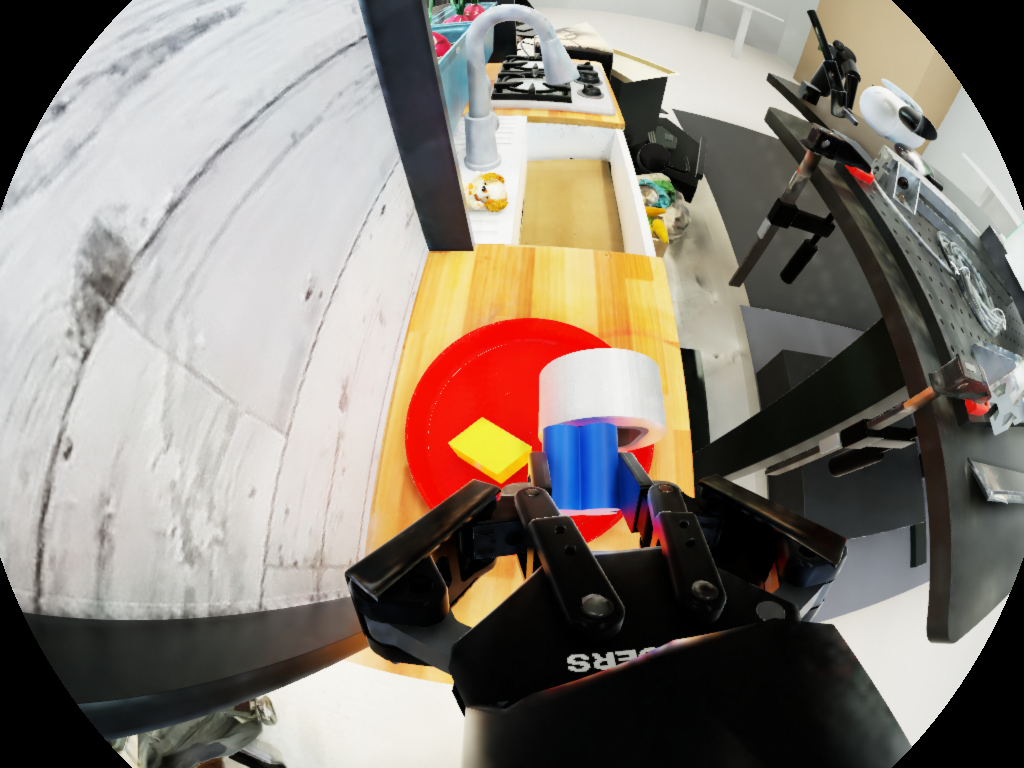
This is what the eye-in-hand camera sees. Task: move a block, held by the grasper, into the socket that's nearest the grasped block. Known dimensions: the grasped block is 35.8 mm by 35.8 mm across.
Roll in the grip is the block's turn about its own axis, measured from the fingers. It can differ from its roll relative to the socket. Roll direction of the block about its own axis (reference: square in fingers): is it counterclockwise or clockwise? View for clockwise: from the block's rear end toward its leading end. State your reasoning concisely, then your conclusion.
Across its leading end, its midline runs from [544, 435] to [615, 433]
Square in the fingers, that would run from [544, 433] to [614, 435]
So it's rolled about 11° counterclockwise
Answer: Counterclockwise
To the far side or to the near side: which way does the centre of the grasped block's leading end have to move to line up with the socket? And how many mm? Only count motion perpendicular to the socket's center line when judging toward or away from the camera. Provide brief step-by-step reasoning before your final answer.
Leading end at [580, 434], socket at [602, 438]
Gap along the axis ≈ 4.8 mm
Pushed straight in, it lands at [580, 425]
Its miss has a component of 13.9 px to the near side
Scale that way ≈ 0.54 px/mm
Offset = 13.9 / 0.54 = 25.7 mm
Answer: 25.7 mm to the far side
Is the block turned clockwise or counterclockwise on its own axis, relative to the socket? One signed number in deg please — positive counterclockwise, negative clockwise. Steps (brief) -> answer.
Across its leading end, its midline runs from [544, 435] to [615, 433]
Matched to the socket, that would run from [544, 433] to [614, 435]
So it's rolled about 11° counterclockwise
Answer: 11
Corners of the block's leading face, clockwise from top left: [540, 424], [618, 421], [613, 442], [548, 445]
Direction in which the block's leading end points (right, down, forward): [0.04, -0.91, 0.42]
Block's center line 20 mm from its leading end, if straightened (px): [580, 474]
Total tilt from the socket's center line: 0°
